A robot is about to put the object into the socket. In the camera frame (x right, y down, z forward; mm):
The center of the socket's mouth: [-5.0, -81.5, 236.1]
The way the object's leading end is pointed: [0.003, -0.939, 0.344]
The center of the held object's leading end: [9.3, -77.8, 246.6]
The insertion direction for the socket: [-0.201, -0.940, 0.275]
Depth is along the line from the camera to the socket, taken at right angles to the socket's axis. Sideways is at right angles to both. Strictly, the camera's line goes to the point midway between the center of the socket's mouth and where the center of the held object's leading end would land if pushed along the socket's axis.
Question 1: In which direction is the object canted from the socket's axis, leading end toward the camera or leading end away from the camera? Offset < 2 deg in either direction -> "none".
away

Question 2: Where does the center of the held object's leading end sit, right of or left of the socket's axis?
right

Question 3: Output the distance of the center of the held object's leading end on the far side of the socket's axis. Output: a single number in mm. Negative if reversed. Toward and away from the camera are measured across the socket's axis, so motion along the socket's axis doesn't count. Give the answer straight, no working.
+13.0

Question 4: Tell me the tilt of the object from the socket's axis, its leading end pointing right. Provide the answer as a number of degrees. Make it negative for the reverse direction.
+11
